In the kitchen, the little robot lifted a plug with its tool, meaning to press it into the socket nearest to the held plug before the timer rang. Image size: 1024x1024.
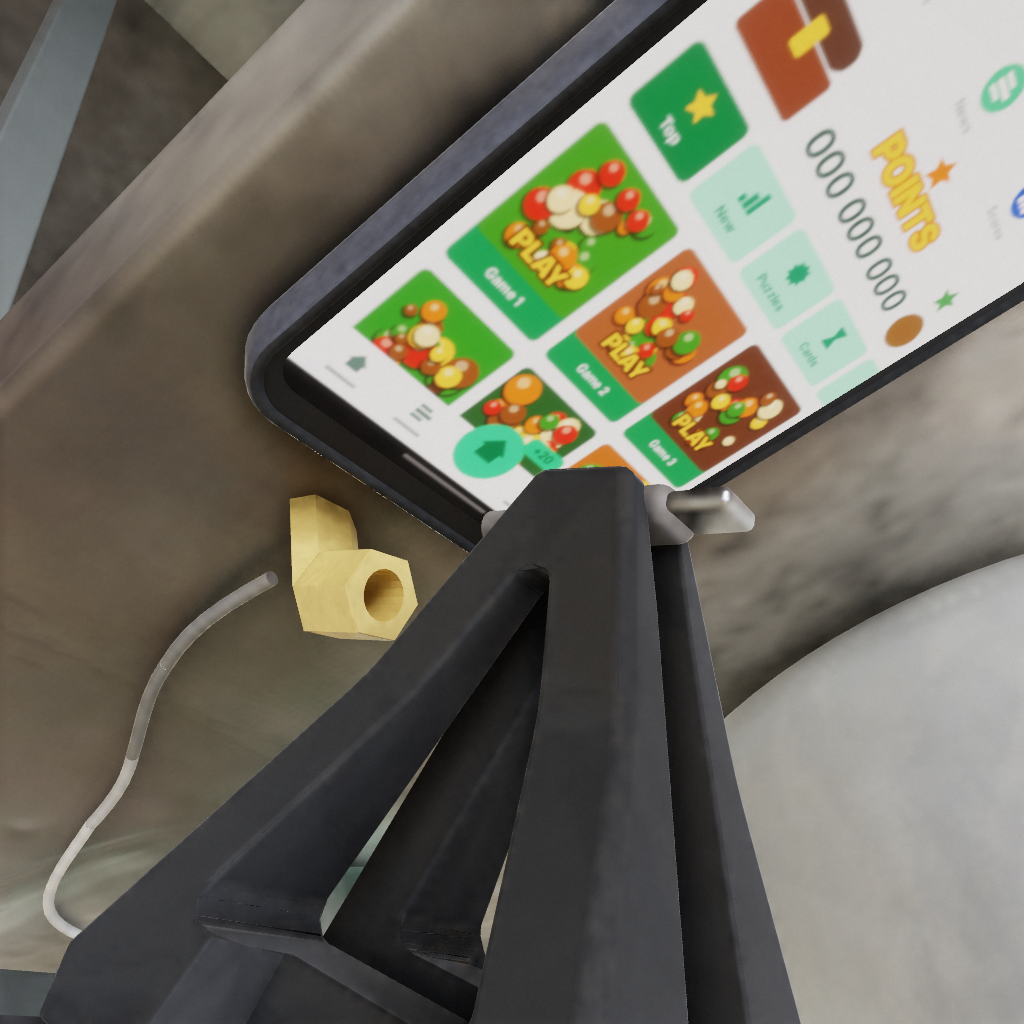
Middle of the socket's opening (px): (384, 595)
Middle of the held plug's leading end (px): (492, 528)
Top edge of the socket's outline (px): (383, 568)
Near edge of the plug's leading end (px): (481, 528)
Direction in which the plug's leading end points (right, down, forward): [-0.77, 0.07, 0.63]
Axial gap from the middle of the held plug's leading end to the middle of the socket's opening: 25.9 mm
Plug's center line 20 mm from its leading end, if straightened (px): (613, 519)
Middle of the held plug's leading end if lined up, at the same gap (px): (506, 594)
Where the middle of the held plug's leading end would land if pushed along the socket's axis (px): (370, 537)
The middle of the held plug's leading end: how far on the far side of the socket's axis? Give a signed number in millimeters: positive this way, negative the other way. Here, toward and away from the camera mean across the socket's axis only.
-2.5
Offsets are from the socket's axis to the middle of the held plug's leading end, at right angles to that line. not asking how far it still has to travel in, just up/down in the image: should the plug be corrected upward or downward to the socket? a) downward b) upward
a
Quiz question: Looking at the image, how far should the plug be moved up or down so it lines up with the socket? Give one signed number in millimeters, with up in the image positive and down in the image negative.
-9.4 mm
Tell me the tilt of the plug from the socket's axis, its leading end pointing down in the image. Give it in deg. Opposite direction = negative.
0
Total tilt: 0°
